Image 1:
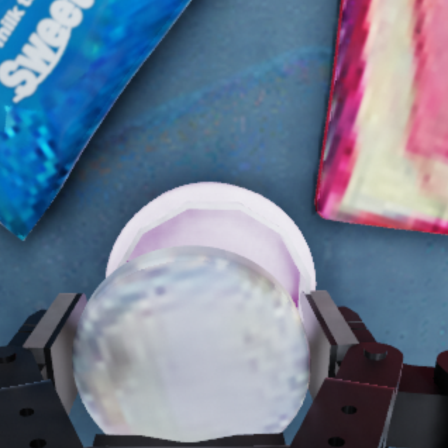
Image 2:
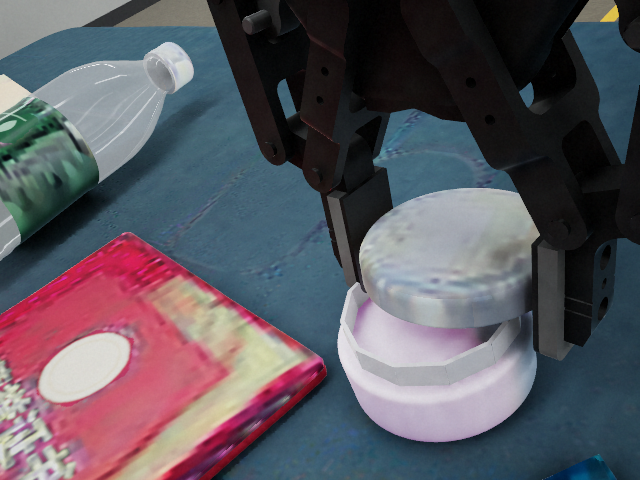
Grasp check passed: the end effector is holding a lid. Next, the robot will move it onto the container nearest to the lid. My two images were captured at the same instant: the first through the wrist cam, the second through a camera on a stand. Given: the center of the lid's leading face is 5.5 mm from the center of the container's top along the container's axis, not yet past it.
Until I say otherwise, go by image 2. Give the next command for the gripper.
Tilt the lid's back end 5 degrees left and 4 degrees towards the camera, pivoting on its leading end. Shift the lid 12.5 mm left and 6.1 mm towards the camera. Then slide it straight on.
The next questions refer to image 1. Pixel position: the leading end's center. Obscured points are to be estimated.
[191, 355]
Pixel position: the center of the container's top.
[211, 302]
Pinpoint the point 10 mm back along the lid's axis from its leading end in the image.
[191, 374]
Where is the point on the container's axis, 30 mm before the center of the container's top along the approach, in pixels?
[217, 340]
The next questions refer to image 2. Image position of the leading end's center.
[461, 264]
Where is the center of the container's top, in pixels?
[426, 300]
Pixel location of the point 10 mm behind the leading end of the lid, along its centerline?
[458, 236]
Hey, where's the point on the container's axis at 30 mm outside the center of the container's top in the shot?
[405, 220]
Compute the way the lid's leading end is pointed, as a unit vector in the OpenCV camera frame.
[0.20, 0.84, 0.51]
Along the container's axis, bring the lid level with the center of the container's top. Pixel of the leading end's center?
[464, 278]
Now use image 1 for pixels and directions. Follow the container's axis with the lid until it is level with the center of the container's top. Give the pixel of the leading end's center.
[191, 348]
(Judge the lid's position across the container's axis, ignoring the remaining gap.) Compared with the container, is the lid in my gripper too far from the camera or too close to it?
It's too far from the camera.
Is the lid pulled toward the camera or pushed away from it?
pushed
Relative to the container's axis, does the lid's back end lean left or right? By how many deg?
1 degree left
